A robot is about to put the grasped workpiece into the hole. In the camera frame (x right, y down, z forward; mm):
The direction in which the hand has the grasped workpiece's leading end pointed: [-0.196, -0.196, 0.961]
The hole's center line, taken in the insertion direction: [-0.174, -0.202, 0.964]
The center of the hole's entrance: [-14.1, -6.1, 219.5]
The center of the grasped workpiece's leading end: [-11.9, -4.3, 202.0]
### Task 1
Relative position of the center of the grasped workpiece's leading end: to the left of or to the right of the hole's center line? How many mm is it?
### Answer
Left, 0.8 mm
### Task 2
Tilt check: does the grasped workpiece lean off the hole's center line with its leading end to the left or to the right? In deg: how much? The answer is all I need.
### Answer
Left, 1°
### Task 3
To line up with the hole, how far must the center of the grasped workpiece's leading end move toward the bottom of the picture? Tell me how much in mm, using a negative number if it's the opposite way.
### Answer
1.8
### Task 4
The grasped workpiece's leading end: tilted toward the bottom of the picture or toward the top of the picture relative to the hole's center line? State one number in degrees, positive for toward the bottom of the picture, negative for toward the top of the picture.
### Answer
0
